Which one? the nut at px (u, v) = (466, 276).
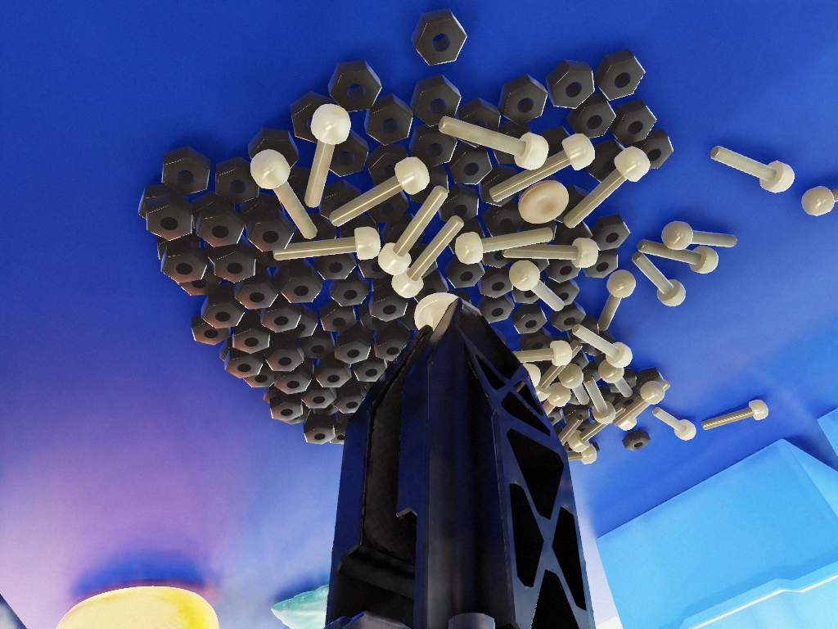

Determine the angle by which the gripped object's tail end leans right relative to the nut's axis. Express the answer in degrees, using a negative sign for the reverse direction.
-10
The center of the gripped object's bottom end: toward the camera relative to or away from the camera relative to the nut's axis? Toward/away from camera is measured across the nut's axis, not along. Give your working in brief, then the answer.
Leading end at [442, 314], nut at [466, 276]
Gap along the axis ≈ 7.2 mm
Pushed straight on, it lands at [435, 289]
Its miss has a component of 3.5 px away from the camera
Scale that way ≈ 3.13 px/mm
Offset = 3.5 / 3.13 = 1.1 mm
=> away
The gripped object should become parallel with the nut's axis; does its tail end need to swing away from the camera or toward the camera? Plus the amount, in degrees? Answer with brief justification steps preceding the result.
Leading end at [442, 314]
10 mm back along its center line: [441, 346]
If it were straight, that would be at [452, 350]
The difference has a component of 6.1 px toward the camera
At about 3.05 px/mm, that's 6.1 / 3.05 = 2.0 mm
Its tail end leans asin(2.0 / 10) = 12° that way, so its leading end points away from the camera
=> 12° away
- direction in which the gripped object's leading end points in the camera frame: [0.04, -0.64, 0.77]
